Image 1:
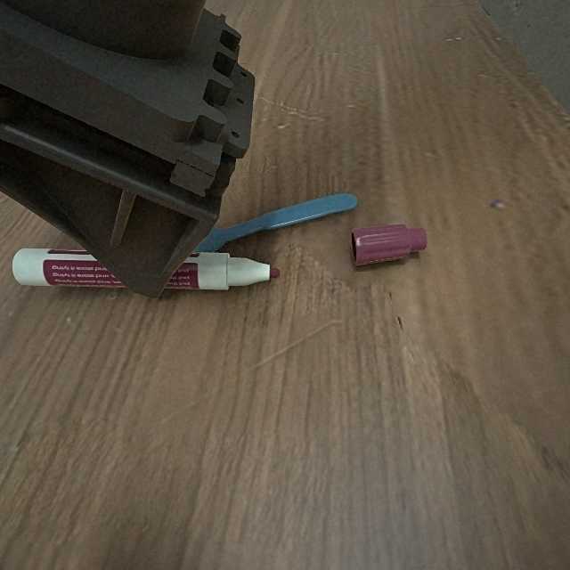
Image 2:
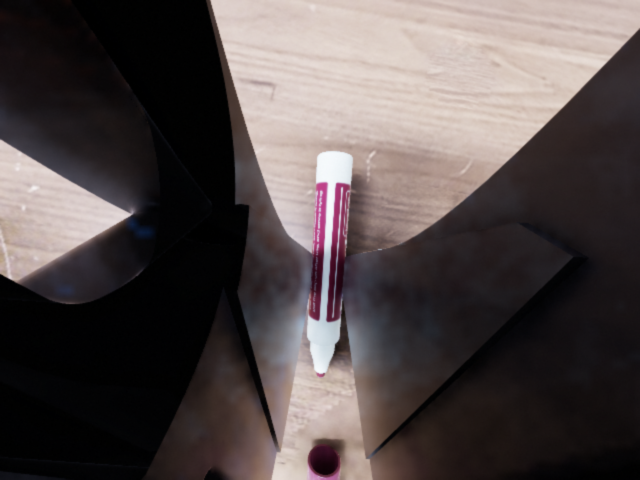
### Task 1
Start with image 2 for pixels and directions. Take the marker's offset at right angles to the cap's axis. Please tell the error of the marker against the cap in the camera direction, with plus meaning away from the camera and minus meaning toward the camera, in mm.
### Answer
+6.4 mm
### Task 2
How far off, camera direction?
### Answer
6.4 mm too far from the camera.
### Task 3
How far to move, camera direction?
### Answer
6.4 mm toward the camera.
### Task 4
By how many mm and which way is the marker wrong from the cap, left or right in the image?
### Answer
4.3 mm left
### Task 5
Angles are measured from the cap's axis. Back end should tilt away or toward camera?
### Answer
away
